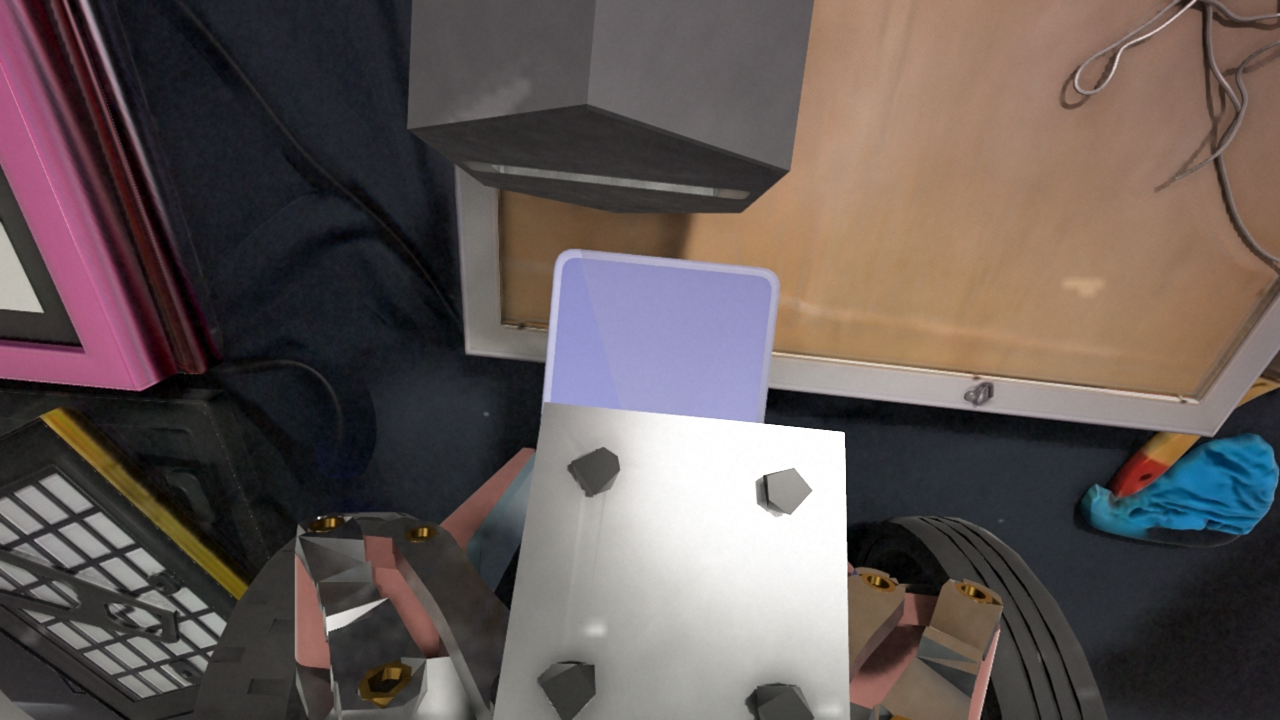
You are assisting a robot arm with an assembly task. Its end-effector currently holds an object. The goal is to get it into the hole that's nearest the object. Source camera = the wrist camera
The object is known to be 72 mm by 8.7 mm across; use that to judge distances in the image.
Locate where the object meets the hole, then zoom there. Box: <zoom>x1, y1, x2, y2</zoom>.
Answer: <zoom>340, 0, 970, 630</zoom>
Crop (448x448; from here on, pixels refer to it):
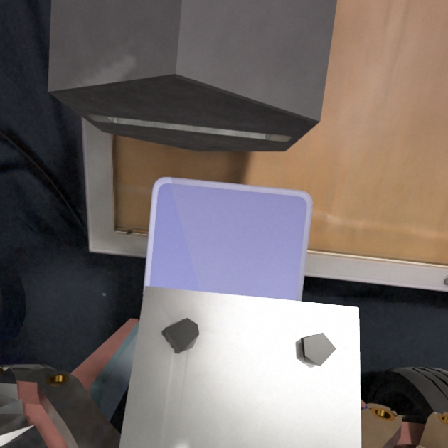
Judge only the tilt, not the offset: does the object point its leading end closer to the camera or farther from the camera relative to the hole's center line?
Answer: farther
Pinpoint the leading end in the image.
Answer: (233, 184)
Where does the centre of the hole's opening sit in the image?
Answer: (190, 128)
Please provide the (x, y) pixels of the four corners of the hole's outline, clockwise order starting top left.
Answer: (106, 116), (271, 134), (268, 139), (113, 122)
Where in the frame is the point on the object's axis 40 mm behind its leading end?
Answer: (224, 271)
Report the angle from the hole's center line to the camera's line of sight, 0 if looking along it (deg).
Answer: 77°
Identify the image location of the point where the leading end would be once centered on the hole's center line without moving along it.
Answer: (185, 179)
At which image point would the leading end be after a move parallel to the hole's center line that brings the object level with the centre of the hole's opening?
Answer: (239, 132)
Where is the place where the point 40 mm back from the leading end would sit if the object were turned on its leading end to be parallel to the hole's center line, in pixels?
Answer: (224, 271)
